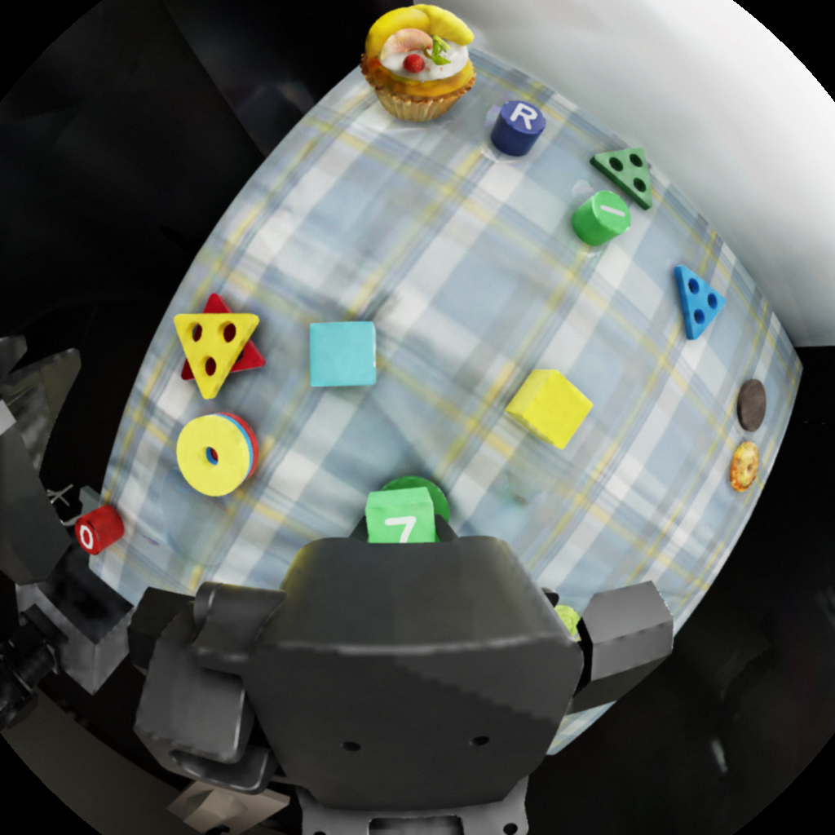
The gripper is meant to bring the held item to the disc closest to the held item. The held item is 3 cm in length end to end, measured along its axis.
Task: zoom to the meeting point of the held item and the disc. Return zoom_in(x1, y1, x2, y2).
zoom_in(280, 420, 480, 620)
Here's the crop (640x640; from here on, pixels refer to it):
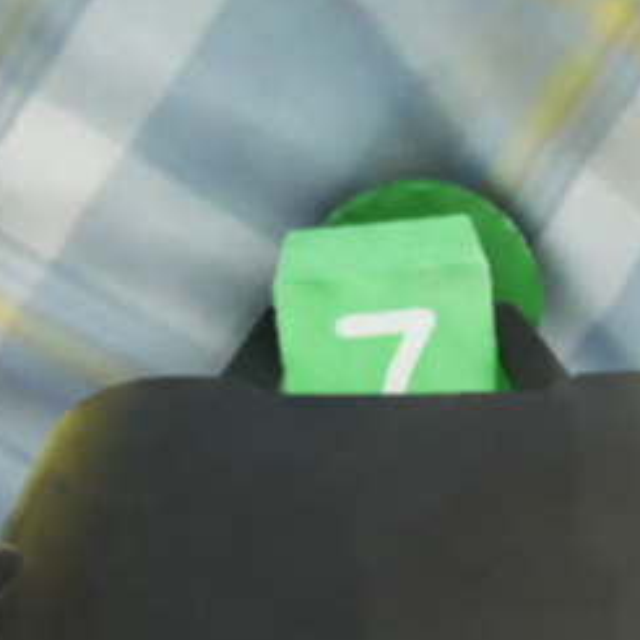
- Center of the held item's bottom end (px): [386, 309]
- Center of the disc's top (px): [418, 309]
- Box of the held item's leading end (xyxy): [285, 212, 484, 400]
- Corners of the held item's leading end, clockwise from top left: [285, 230], [469, 212], [484, 382], [307, 400]
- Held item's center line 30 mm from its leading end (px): [391, 375]
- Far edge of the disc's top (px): [428, 419]
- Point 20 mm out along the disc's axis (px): [425, 357]
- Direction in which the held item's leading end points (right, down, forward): [-0.06, -0.04, 1.00]
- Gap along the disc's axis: 12.4 mm
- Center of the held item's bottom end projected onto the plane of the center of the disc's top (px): [385, 281]

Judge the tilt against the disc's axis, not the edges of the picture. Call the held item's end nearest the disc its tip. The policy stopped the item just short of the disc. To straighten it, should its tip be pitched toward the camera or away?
Its tip should be pitched toward the camera.

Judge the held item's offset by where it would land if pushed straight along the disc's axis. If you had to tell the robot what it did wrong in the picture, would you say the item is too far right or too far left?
I'd say it's too far left.

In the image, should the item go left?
No

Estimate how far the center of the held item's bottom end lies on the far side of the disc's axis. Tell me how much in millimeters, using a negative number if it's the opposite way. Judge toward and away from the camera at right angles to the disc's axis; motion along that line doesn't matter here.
-5.9

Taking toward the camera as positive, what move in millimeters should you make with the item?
-5.9 mm
